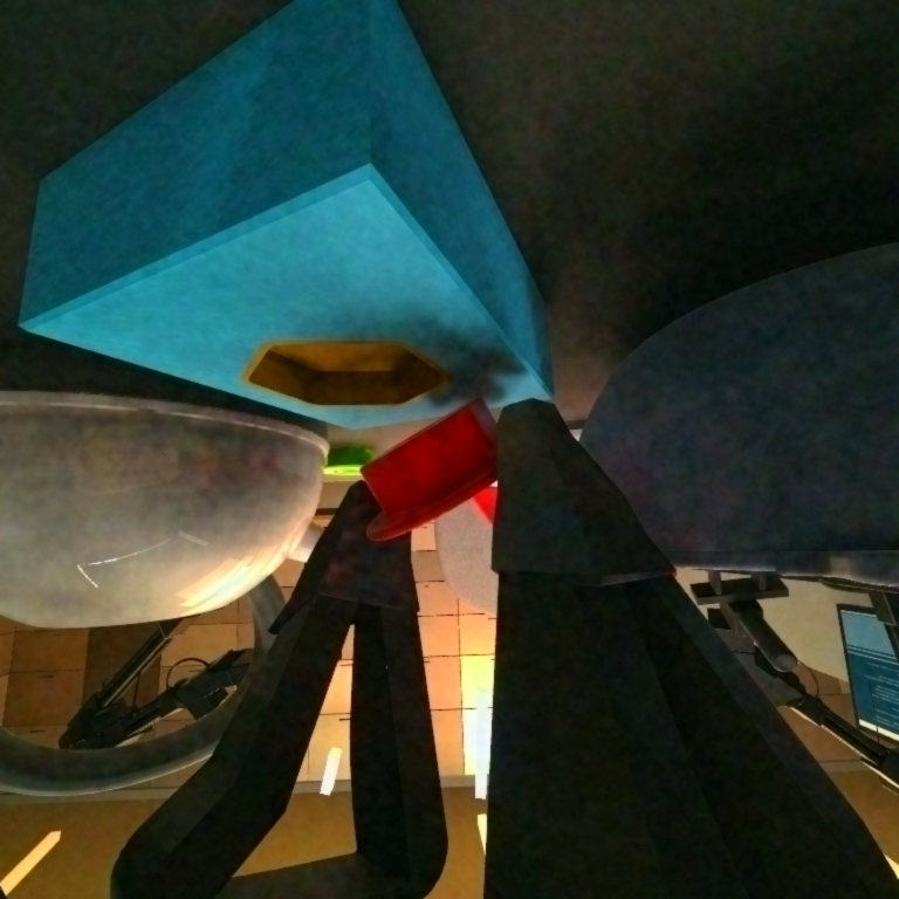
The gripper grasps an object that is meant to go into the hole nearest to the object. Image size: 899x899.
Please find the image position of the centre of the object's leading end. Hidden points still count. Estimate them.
(420, 431)
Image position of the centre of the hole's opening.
(349, 380)
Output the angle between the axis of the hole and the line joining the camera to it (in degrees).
71 degrees
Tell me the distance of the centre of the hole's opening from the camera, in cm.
7.7 cm
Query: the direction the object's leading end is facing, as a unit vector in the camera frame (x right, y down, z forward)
[-0.51, -0.86, -0.09]
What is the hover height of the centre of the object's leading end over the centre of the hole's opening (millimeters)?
7.7 mm
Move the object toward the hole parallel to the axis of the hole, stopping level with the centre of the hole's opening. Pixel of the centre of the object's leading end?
(419, 392)
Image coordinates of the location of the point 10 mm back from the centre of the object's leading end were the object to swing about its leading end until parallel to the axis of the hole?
(422, 484)
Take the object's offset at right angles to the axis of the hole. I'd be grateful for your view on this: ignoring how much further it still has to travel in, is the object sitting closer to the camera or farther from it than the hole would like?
farther
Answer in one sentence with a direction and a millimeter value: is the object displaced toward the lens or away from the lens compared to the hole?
It is displaced 6.3 mm away from the lens.
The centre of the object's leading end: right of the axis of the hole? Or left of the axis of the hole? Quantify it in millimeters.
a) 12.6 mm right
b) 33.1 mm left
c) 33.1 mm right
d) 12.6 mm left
a
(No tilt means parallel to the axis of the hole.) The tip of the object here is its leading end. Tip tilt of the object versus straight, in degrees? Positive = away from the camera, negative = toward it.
-12°
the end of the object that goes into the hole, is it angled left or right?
left
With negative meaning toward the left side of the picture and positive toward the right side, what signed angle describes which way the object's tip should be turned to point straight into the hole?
+31°
